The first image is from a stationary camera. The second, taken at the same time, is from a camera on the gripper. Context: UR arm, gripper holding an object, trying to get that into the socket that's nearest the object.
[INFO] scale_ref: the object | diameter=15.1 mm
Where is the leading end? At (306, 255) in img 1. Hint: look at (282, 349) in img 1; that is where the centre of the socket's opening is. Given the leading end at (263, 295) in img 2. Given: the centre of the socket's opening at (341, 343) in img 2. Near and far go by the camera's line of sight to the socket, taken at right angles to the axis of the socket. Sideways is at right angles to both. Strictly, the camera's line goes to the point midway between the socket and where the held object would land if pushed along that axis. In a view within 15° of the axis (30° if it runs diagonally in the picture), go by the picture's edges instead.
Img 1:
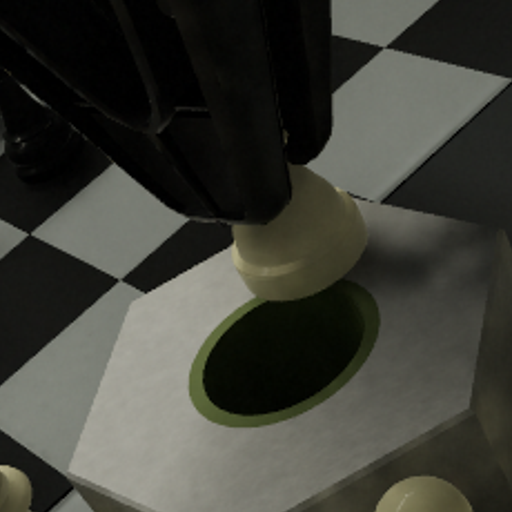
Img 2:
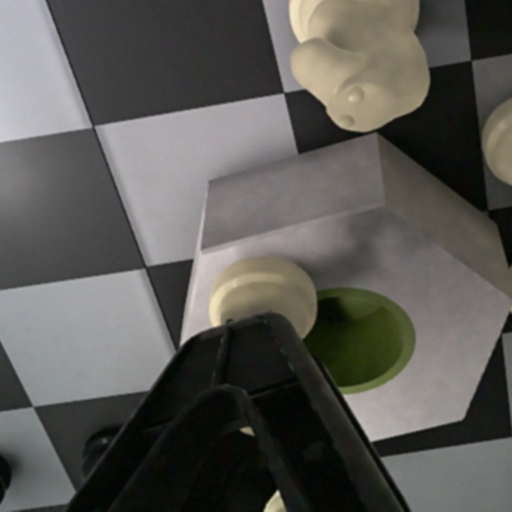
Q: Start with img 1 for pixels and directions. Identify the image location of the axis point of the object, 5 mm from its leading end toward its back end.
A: (288, 221)
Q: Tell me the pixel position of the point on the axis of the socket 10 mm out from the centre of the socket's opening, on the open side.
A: (241, 279)
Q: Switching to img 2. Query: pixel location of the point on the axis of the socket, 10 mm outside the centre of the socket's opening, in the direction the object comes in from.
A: (344, 394)
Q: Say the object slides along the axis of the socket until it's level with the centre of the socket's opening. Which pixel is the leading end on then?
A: (263, 295)
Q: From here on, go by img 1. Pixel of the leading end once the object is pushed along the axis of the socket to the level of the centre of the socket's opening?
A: (306, 256)
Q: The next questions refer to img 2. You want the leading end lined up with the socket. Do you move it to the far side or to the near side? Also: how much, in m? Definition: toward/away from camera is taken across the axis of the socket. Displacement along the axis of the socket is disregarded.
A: Far side, 0.0098 m
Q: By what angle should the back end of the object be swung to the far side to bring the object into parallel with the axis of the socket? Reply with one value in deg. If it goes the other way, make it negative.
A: 0
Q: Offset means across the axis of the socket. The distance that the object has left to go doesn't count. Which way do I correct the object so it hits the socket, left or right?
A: right
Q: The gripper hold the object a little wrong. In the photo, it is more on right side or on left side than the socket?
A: Left side
